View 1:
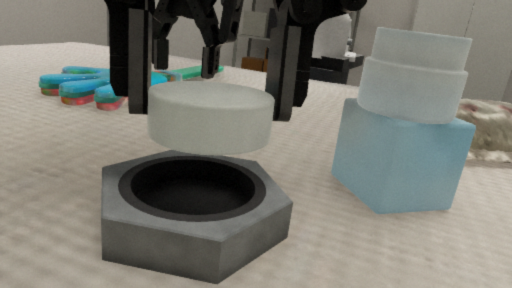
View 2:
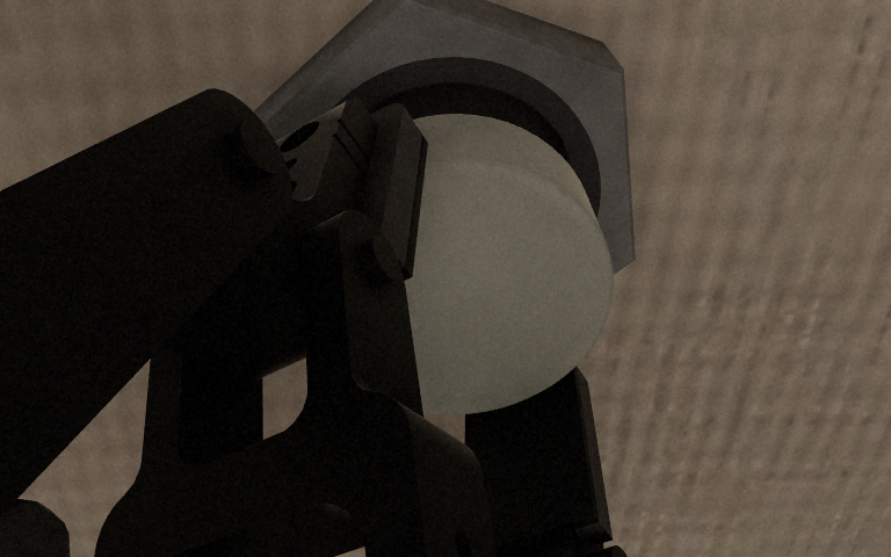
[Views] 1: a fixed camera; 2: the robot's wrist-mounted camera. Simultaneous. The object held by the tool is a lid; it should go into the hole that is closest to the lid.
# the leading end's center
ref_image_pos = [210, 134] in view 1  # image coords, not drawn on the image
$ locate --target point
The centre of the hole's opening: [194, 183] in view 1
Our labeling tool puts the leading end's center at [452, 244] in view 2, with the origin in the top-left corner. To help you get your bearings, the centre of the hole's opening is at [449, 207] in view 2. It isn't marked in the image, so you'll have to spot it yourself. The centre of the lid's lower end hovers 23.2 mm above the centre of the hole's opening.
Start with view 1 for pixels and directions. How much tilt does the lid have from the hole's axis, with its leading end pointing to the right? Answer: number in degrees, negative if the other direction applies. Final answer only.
1.1

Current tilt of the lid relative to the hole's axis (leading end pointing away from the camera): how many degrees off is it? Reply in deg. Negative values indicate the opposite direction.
-1.3

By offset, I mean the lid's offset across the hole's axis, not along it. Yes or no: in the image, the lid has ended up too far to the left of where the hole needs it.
No

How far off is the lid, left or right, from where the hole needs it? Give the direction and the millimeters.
5 mm right

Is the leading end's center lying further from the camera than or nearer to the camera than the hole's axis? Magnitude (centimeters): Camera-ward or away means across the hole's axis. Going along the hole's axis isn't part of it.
0.1 cm nearer

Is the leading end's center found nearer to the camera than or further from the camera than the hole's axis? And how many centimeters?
0.1 cm nearer
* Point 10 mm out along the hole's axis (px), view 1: [196, 162]
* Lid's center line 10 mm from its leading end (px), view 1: [211, 111]
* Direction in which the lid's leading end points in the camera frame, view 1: [-0.09, 0.95, 0.31]
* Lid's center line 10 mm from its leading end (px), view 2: [455, 275]
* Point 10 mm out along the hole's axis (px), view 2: [453, 231]
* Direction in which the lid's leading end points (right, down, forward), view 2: [-0.05, -0.57, 0.82]
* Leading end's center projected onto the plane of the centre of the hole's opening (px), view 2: [444, 186]
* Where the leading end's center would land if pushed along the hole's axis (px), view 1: [206, 184]

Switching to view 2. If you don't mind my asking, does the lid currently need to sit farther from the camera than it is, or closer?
farther

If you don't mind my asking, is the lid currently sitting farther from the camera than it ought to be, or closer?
closer
